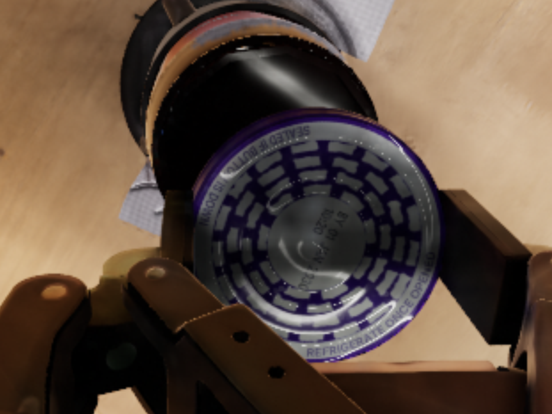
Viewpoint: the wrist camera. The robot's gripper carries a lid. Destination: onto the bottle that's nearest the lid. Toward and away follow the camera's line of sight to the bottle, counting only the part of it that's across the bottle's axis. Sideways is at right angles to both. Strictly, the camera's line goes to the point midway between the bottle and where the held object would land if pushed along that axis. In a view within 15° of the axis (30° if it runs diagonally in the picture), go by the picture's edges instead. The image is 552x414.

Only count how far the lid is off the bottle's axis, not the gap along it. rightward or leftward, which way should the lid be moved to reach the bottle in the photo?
leftward
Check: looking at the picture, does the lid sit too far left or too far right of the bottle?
Too far right
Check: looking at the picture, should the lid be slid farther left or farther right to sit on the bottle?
Farther left
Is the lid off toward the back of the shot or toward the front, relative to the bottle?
Toward the back
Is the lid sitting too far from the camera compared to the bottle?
Yes
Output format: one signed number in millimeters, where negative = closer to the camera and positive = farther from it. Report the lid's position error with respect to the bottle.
20.8
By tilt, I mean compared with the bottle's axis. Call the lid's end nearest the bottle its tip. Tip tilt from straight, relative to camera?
4° away from the camera.
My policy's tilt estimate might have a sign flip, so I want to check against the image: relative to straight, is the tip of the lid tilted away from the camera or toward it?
The tip is tilted away from the camera.
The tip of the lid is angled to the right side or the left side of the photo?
It is angled to the left side.
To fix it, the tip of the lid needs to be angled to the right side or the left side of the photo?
It needs to be angled to the right side.
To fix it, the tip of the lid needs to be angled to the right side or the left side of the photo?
It needs to be angled to the right side.
